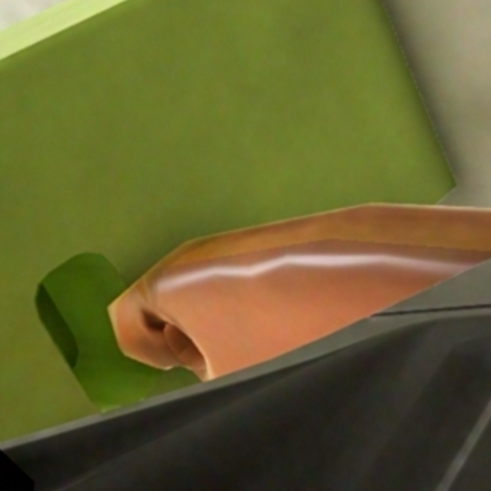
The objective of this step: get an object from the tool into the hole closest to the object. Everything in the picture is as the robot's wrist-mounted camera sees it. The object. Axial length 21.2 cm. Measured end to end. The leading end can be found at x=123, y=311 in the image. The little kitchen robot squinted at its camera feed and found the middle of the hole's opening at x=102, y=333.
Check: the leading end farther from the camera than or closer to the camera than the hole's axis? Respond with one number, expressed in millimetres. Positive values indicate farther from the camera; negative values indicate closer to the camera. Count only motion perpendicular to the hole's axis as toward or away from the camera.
2
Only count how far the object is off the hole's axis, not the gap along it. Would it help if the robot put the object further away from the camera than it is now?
No
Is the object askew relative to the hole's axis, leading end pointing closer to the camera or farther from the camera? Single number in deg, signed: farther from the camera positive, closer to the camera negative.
-0.7
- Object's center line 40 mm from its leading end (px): x=313, y=324
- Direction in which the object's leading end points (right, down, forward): [-0.79, 0.03, 0.61]
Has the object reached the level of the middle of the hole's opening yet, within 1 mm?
Yes
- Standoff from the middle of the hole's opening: 0 mm
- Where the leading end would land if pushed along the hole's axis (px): x=122, y=311
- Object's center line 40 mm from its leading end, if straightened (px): x=310, y=324
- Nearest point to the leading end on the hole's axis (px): x=104, y=333
